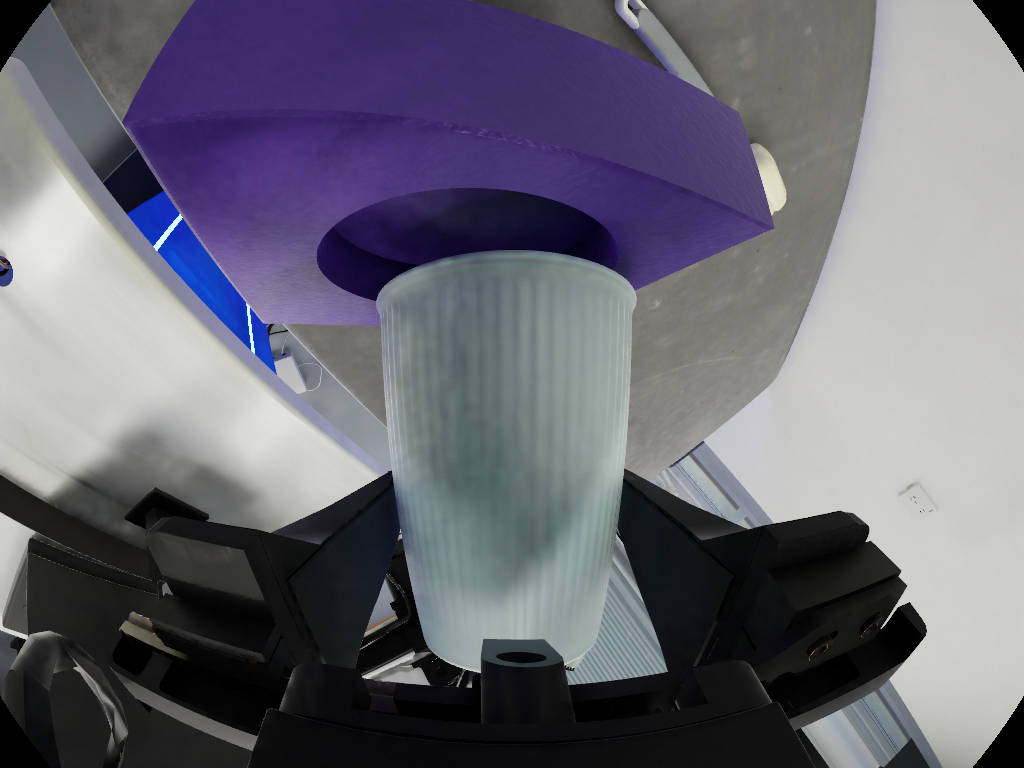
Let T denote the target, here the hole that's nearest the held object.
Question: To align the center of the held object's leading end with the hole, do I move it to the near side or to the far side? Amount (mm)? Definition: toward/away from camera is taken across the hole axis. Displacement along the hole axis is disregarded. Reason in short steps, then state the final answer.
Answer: Leading end at (505, 306), hole at (465, 269)
Gap along the axis ≈ 8.3 mm
Pushed straight in, it lands at (504, 282)
Its miss has a component of 14.0 px to the far side
Scale that way ≈ 1.11 px/mm
Offset = 14.0 / 1.11 = 12.6 mm
Answer: Near side, 12.6 mm

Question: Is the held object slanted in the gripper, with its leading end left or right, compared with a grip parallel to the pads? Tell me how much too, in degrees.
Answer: 0°

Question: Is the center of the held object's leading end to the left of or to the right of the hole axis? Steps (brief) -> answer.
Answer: Leading end at (505, 306), hole at (465, 269)
Gap along the axis ≈ 8.3 mm
Pushed straight in, it lands at (504, 282)
Its miss has a component of 38.4 px right
Scale that way ≈ 3.2 px/mm
Offset = 38.4 / 3.2 = 12.0 mm
Answer: Right

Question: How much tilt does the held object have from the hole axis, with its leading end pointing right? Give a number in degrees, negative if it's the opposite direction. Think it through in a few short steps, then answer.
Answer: Leading end at (505, 306)
50 mm back along its center line: (507, 464)
If it were straight, that would be at (508, 463)
The difference has a component of 2.2 px left
At about 3.24 px/mm, that's 2.2 / 3.24 = 0.7 mm
Its rear end leans asin(0.7 / 50) = 1° that way, so its leading end points right
Answer: 1

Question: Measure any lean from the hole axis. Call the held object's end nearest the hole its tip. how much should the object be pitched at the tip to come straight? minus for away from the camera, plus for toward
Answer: +3°

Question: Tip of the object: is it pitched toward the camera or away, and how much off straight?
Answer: Away, 3°

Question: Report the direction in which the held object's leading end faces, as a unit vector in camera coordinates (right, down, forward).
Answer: [-0.02, -0.99, 0.15]

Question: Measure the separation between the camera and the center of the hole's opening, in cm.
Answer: 12.5 cm

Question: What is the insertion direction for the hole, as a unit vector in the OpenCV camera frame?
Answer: [-0.03, -1.00, 0.10]

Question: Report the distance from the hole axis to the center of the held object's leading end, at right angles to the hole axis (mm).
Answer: 17.4 mm
